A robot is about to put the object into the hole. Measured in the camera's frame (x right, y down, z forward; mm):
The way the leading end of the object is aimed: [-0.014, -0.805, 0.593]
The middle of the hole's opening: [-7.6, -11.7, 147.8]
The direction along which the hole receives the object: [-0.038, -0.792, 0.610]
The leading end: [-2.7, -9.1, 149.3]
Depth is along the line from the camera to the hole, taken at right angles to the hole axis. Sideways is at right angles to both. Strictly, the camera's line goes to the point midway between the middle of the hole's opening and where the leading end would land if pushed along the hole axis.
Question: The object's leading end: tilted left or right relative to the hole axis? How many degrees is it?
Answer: Right, 1.4°
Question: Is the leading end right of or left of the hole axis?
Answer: Right
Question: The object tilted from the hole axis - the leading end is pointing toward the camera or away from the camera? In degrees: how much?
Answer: Toward, 1.2°
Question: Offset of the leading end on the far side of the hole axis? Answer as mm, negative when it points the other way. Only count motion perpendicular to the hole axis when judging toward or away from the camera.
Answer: 3
